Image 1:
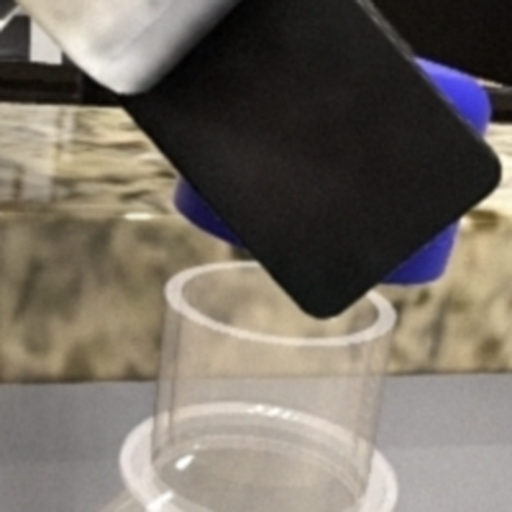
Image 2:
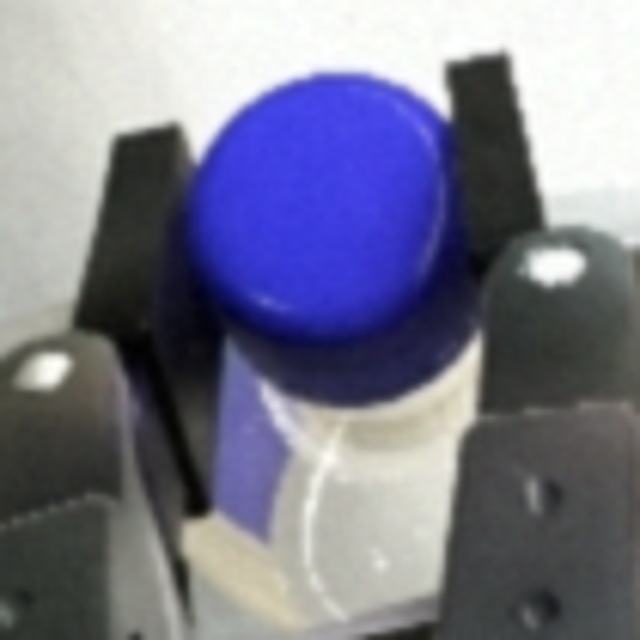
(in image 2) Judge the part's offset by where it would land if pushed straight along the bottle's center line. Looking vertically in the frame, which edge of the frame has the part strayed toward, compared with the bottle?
The top edge
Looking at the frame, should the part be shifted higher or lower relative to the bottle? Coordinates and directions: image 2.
Lower
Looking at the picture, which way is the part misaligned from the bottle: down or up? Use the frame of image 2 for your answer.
Up
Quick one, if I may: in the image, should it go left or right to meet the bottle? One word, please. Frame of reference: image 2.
right
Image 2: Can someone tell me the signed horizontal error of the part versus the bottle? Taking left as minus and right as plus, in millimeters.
-1 mm
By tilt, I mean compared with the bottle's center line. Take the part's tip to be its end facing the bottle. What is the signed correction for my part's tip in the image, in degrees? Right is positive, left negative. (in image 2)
-4°
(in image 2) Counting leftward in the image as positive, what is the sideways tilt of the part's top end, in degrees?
4°
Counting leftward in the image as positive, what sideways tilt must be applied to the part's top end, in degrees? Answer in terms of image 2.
-4°
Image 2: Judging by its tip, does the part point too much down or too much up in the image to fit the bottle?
down
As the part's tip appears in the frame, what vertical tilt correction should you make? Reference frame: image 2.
Tip tilted up
